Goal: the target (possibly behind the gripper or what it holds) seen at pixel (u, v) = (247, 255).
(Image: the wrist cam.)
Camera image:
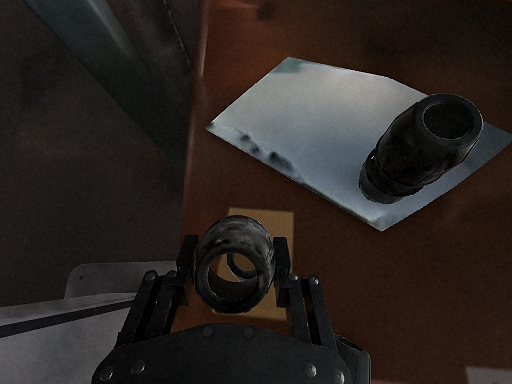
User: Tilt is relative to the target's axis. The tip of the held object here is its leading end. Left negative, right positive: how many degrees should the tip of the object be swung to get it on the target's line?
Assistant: 9°
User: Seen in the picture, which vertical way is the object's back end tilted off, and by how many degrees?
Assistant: Down, 19°
